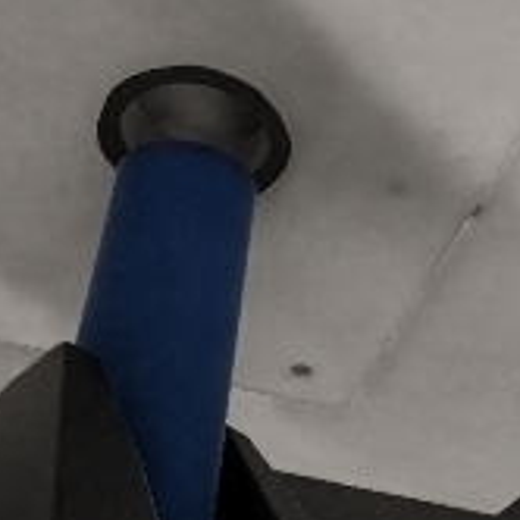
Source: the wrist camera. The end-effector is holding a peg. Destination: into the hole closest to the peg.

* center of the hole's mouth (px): (193, 142)
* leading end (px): (186, 181)
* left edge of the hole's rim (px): (119, 125)
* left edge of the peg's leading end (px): (116, 167)
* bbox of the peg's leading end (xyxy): [117, 134, 257, 221]
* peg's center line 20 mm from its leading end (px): (157, 339)
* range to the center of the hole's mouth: 9.5 cm
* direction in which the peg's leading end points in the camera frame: [0.16, -0.85, 0.50]
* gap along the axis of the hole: 4.0 mm
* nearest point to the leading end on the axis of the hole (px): (187, 167)
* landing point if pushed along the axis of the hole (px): (192, 156)

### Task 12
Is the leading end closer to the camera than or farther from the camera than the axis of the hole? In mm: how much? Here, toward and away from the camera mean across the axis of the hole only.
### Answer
2.3 mm farther

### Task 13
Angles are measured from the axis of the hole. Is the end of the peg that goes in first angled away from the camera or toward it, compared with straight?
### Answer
toward

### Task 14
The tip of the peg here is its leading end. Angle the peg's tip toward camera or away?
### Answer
away

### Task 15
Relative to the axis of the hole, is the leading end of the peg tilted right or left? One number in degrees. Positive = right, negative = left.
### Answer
-1
